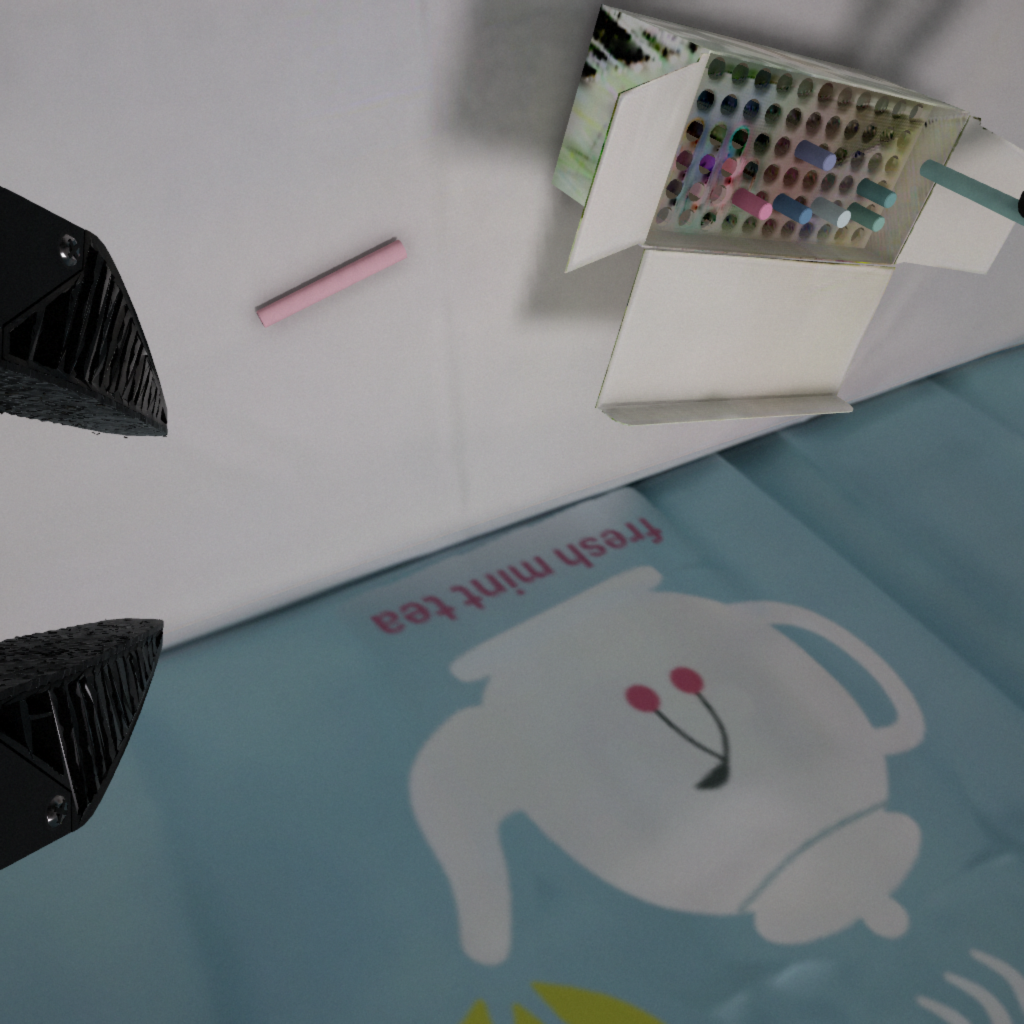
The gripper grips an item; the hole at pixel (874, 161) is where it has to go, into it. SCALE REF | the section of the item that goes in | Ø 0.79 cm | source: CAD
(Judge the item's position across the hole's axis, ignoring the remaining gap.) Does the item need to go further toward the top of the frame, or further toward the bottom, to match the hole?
Further toward the bottom
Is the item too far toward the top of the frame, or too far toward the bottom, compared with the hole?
Too far toward the top
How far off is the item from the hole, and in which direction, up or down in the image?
7 mm up
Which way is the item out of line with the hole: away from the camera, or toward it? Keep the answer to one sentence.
It is out of line away from the camera.
